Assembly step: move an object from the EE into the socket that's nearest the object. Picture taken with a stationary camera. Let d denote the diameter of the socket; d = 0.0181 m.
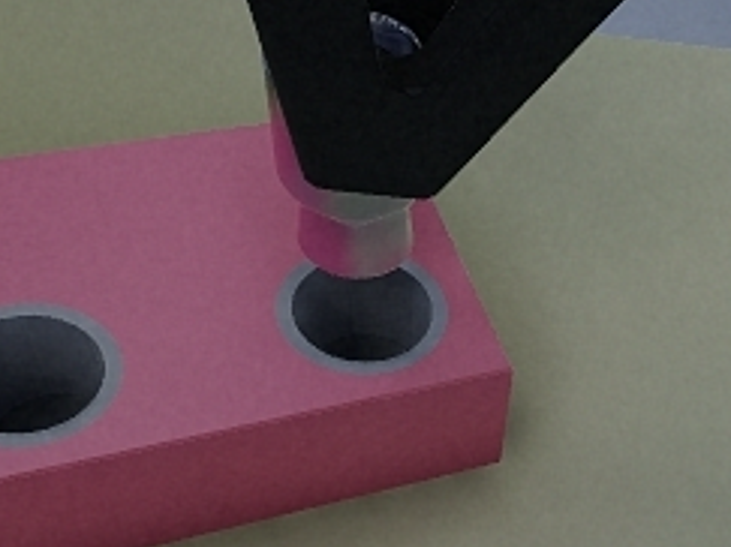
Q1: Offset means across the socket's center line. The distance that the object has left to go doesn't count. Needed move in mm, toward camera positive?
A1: 4.0 mm
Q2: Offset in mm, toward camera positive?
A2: -4.0 mm
